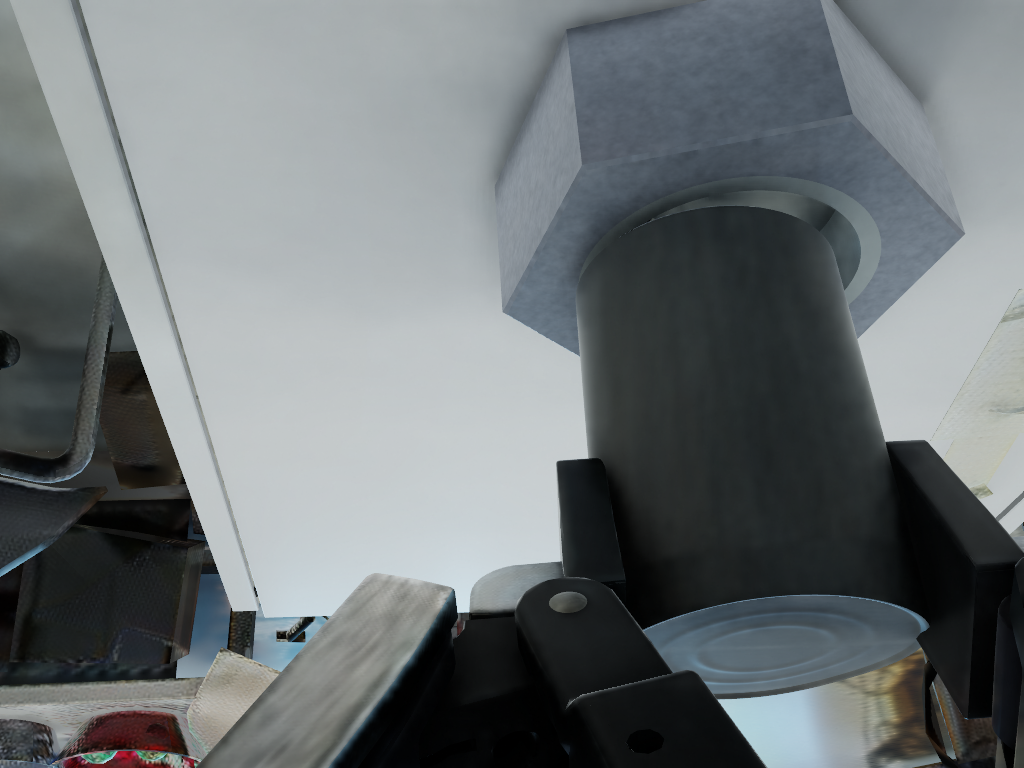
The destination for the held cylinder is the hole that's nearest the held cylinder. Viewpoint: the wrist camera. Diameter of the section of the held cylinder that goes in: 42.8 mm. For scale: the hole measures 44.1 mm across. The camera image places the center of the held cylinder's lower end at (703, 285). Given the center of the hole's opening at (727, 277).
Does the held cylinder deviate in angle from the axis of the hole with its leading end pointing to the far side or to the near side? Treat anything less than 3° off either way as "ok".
ok
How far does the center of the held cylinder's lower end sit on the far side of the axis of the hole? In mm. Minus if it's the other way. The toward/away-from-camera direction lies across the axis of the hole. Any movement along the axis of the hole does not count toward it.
-4.7
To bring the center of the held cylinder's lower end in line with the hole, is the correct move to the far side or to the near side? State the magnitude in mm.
Far side, 4.7 mm
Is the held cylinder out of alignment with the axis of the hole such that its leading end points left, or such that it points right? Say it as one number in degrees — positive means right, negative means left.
0
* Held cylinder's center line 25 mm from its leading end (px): (726, 417)
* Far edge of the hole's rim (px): (738, 344)
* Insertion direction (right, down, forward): [-0.06, -0.86, 0.51]
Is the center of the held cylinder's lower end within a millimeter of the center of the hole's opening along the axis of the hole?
No
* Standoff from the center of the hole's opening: 4.0 mm
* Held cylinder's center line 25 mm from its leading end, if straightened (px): (726, 417)
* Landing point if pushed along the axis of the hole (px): (700, 266)
